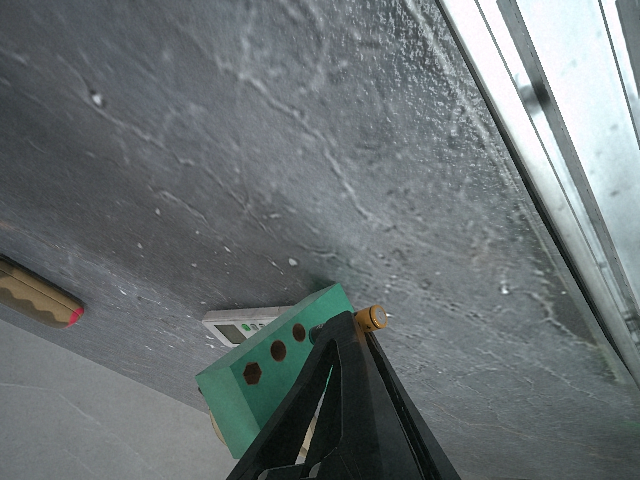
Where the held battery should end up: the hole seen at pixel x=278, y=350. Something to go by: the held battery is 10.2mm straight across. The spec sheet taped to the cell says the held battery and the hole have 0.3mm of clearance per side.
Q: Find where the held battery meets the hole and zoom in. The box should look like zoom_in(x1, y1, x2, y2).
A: zoom_in(230, 300, 330, 400)
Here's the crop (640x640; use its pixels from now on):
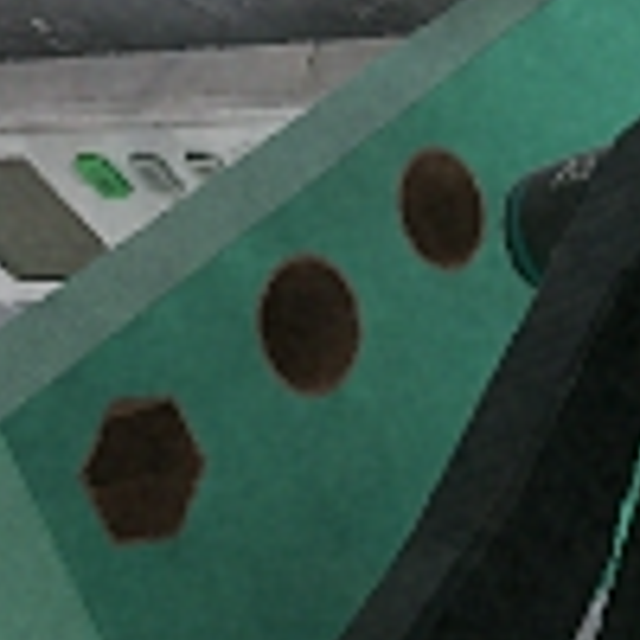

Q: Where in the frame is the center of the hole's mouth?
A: (310, 323)

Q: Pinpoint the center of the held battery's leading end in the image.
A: (543, 234)

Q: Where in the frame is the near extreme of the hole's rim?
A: (262, 338)

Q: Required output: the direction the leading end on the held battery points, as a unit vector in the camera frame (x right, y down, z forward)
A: [-0.67, 0.43, 0.61]

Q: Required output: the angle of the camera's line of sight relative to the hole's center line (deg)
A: 40.2

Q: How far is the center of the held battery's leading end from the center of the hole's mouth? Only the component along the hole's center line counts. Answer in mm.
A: 23 mm

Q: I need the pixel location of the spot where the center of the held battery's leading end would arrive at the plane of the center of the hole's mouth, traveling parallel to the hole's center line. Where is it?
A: (364, 288)

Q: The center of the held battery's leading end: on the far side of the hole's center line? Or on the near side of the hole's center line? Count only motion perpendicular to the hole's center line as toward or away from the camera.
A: far side

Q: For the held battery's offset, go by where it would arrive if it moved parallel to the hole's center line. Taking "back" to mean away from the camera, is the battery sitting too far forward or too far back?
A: too far back

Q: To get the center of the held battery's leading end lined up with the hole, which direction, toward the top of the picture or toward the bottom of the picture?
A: down
